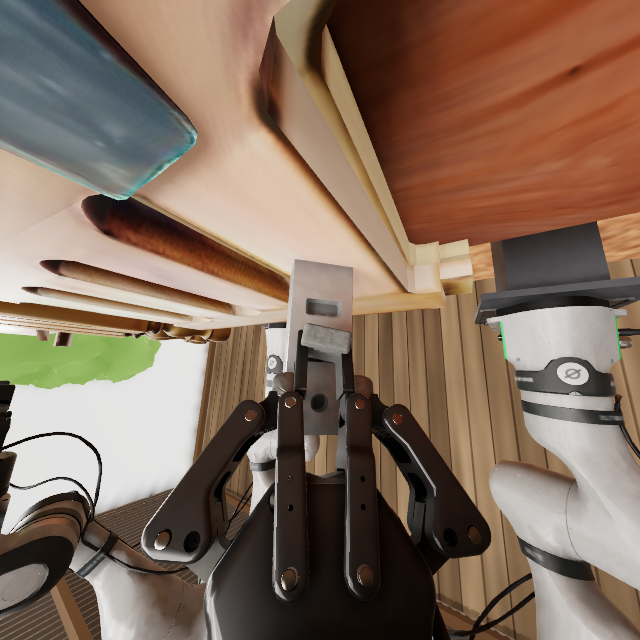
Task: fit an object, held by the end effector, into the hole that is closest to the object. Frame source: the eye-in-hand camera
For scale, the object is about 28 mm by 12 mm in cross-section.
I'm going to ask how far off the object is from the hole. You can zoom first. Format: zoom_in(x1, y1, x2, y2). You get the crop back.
zoom_in(270, 290, 370, 390)
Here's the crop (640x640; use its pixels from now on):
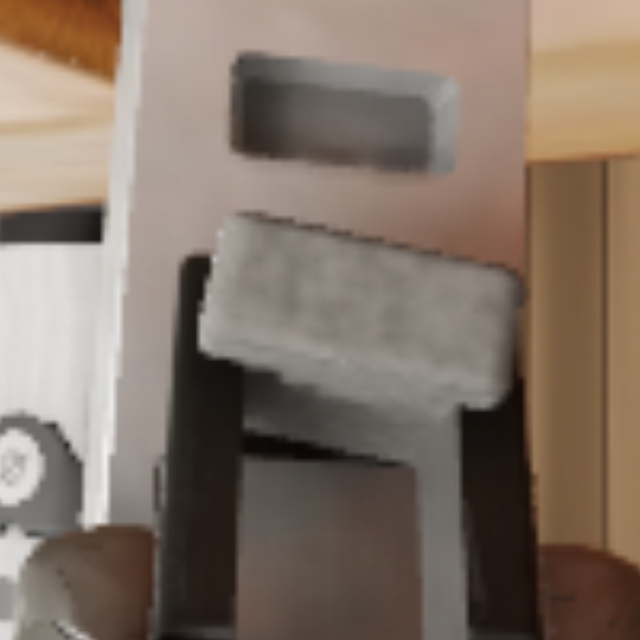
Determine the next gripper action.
Tilt the object's tail end 7.4 degrees right and 8.5 degrees toward the bottom of the picture, pivoting on its leading end. Roll it 9.7 degrees counterclockwise, as seen from its tail end. Move the object 3 mm right and 1 mm toward the bottom of the picture. Then push it straight in.
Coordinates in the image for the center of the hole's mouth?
[332, 405]
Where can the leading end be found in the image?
[323, 395]
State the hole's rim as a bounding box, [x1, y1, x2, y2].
[207, 341, 450, 468]
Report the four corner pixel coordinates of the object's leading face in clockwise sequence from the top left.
[219, 321], [447, 370], [430, 471], [196, 421]
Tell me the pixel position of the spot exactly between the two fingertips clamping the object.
[337, 306]
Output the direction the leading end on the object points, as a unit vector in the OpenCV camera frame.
[-0.09, 0.34, 0.94]
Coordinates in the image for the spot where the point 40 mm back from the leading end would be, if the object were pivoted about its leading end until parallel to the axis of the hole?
[426, 371]
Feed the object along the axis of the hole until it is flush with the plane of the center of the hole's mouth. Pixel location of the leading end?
[310, 398]
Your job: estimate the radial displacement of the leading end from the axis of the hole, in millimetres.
3 mm
